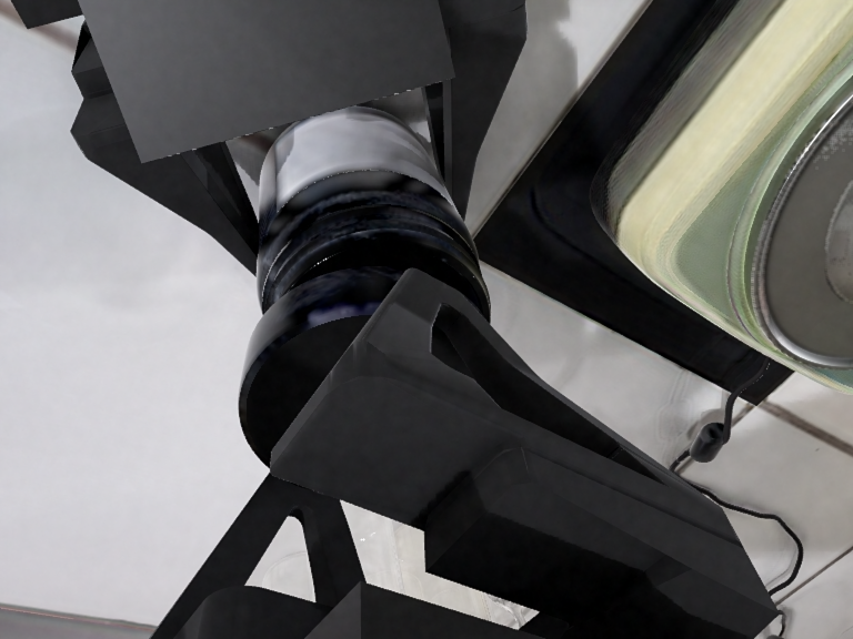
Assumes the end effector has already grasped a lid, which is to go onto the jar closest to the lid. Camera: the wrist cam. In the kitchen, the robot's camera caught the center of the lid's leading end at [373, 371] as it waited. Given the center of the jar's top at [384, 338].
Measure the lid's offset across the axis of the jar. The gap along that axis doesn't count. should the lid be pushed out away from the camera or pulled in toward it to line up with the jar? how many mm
pulled in toward the camera, 7.2 mm

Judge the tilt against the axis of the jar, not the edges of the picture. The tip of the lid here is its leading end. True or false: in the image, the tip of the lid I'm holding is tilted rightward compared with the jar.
True

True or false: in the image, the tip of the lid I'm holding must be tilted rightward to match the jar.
False

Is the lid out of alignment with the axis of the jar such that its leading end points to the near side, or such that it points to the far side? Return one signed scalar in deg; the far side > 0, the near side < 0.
1

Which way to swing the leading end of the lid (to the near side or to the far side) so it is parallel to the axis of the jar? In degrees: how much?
Near side, 1°
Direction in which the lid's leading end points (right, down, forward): [-0.09, -0.58, 0.81]
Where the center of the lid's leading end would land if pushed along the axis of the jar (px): [371, 362]
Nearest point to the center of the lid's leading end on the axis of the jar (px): [385, 346]
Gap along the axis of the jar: 3.5 mm
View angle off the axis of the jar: 38°
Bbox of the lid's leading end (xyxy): [245, 265, 496, 456]
